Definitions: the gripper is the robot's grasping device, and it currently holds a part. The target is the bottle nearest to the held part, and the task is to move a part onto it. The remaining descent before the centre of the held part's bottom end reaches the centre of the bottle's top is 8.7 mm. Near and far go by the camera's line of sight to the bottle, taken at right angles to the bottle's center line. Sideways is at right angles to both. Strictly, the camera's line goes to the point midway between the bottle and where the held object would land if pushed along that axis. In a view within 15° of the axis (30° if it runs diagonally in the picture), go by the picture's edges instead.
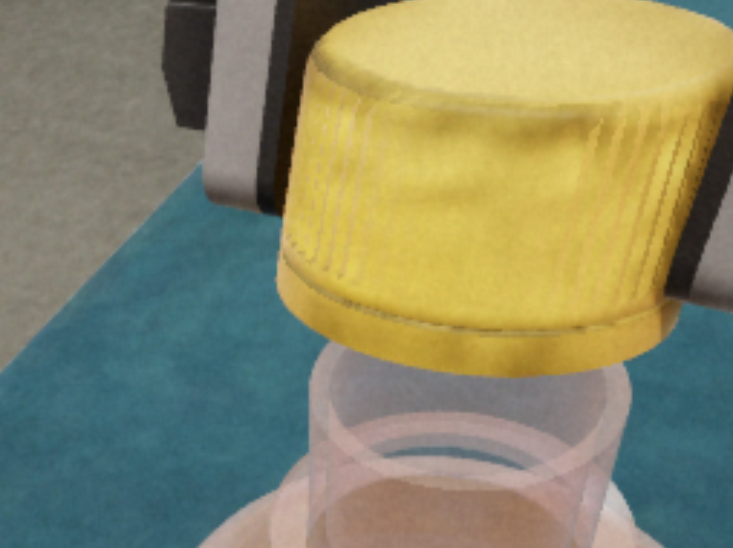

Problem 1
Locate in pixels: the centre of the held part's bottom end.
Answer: (467, 284)
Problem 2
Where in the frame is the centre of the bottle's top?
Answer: (462, 384)
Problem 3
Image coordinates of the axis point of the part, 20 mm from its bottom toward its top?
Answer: (521, 42)
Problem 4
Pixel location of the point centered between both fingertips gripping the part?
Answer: (514, 144)
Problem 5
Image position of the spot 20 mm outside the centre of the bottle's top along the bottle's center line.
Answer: (491, 194)
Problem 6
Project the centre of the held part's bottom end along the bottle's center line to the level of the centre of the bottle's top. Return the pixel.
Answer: (456, 360)
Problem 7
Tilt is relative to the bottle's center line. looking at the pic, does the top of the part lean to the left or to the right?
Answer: right
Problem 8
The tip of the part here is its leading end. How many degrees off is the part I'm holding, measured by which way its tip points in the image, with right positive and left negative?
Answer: -3.7°
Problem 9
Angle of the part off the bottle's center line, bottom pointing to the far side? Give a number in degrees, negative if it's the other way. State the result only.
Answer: -13.5
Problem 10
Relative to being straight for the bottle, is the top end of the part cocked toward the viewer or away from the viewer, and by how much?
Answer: Away from the viewer, 13.5°
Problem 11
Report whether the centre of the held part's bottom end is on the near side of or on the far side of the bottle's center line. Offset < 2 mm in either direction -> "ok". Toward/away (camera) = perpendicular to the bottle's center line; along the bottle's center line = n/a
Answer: far side
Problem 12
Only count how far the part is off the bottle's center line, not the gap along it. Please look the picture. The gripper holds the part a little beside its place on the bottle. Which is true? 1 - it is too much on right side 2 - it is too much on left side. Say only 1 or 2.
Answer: 2
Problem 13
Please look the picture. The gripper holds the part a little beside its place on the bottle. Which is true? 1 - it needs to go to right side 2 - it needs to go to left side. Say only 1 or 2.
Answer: 1
